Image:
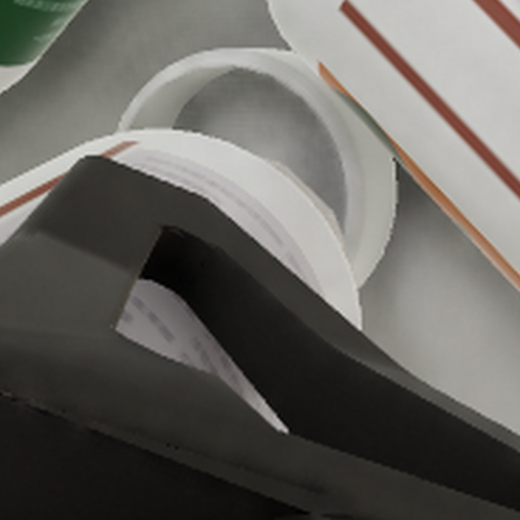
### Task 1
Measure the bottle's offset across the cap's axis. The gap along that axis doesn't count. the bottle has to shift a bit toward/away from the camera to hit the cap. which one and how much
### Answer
away, 3 mm
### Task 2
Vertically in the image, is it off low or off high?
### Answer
Low
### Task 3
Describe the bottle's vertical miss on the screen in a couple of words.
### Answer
Too far down
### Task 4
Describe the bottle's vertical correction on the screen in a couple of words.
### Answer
Move it up
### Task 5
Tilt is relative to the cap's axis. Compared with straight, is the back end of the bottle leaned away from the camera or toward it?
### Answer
Toward the camera
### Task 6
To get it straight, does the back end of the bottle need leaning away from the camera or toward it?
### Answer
Away from the camera
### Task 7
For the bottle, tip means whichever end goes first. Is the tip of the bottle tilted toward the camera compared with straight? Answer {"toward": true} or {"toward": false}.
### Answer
{"toward": false}
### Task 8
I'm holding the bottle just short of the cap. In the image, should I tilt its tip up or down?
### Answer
Down
